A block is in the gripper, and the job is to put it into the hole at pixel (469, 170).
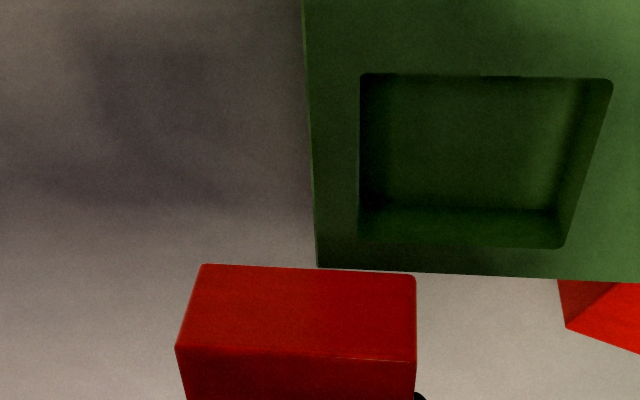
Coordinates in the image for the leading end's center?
(309, 335)
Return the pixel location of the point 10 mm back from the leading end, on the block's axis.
(302, 389)
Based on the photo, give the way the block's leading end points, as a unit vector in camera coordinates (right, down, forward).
[0.10, -0.65, 0.76]
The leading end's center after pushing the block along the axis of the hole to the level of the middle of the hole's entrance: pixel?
(319, 254)
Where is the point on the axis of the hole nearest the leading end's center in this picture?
(477, 255)
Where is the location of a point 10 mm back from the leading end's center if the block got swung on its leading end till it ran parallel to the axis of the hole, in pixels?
(302, 392)
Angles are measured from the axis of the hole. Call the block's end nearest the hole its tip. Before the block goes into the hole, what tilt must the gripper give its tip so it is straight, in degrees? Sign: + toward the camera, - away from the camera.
+4°
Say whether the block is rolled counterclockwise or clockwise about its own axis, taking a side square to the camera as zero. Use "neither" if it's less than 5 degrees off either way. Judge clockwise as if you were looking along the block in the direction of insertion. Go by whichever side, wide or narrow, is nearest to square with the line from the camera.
counterclockwise
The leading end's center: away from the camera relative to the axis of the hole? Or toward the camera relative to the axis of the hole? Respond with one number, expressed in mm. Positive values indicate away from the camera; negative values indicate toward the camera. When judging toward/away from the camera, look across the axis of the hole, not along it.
20.7
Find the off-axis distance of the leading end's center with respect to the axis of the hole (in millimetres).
31.6 mm
